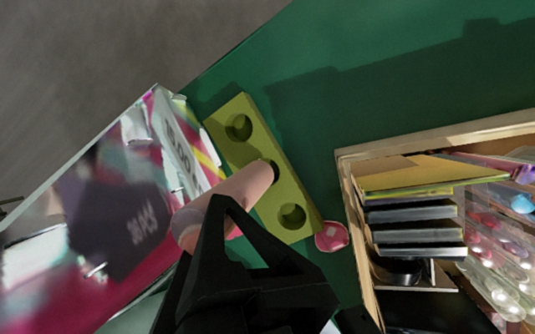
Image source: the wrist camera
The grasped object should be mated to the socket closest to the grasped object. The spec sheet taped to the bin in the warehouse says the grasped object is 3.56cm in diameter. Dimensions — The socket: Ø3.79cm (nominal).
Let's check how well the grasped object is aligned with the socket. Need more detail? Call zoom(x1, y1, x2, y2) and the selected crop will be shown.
zoom(220, 120, 320, 220)
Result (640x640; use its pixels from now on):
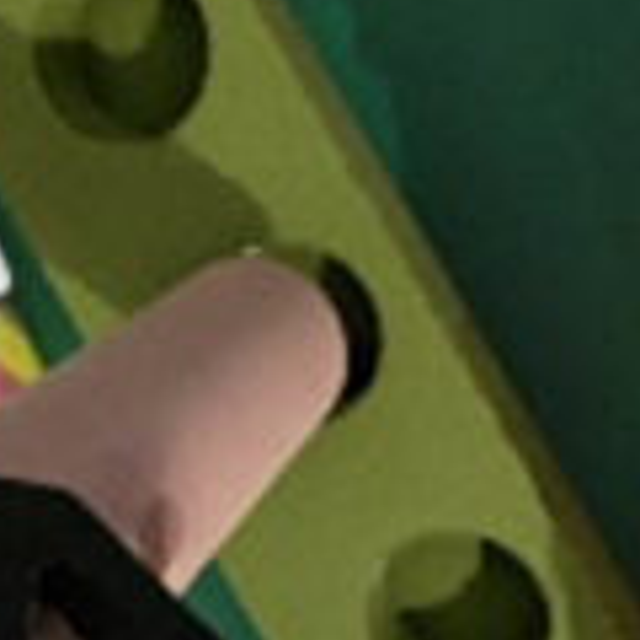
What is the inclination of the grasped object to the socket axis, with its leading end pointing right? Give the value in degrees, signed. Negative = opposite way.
2
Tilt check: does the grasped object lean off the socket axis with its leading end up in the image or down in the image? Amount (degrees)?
4° up
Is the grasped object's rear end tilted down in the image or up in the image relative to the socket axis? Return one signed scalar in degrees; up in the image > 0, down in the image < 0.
-4
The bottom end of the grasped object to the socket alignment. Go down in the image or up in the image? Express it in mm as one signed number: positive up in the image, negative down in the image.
-2
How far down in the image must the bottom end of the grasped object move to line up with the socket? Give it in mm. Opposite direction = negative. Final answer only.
2
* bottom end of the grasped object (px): [256, 348]
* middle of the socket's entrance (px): [289, 336]
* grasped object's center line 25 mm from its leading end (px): [208, 391]
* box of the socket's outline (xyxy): [200, 242, 381, 428]
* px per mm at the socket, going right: 4.8
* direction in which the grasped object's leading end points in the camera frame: [0.29, -0.26, 0.92]
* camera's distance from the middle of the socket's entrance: 26.5 cm
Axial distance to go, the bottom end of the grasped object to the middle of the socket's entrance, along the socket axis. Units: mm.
Can't tell exactly at this size: probably 0 to 24 mm. A closer look would help.
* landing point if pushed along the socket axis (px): [282, 328]
